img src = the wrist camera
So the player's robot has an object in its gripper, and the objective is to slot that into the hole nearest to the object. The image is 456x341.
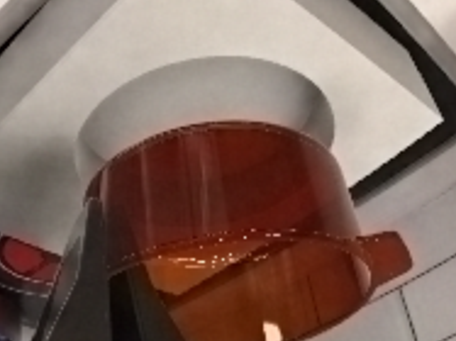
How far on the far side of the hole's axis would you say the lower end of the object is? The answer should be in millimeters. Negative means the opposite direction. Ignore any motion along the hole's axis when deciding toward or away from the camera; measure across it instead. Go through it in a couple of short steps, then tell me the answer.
Leading end at [213, 198], hole at [207, 154]
Gap along the axis ≈ 12.4 mm
Pushed straight in, it lands at [208, 167]
Its miss has a component of 12.7 px to the far side
Scale that way ≈ 1.94 px/mm
Offset = 12.7 / 1.94 = 6.5 mm
Answer: 6.5
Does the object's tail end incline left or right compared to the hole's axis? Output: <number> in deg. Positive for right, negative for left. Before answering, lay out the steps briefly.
Leading end at [213, 198]
30 mm back along its center line: [224, 285]
If it were straight, that would be at [227, 282]
The difference has a component of 3.4 px left
At about 3.55 px/mm, that's 3.4 / 3.55 = 1.0 mm
Its tail end leans asin(1.0 / 30) = 2° that way, so its leading end points right
Answer: -2
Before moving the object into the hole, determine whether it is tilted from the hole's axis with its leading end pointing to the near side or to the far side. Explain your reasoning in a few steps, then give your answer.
Leading end at [213, 198]
30 mm back along its center line: [224, 285]
If it were straight, that would be at [227, 282]
The difference has a component of 1.9 px to the far side
At about 1.59 px/mm, that's 1.9 / 1.59 = 1.2 mm
Its tail end leans asin(1.2 / 30) = 2° that way, so its leading end points to the near side
Answer: Near side
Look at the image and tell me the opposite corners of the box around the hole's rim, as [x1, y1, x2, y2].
[75, 56, 334, 227]
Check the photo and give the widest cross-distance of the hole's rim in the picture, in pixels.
263 px
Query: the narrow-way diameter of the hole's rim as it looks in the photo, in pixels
167 px
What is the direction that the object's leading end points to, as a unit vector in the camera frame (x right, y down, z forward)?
[-0.03, -0.68, 0.73]
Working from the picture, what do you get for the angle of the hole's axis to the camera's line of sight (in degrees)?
51°
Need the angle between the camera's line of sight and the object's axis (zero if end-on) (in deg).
57°
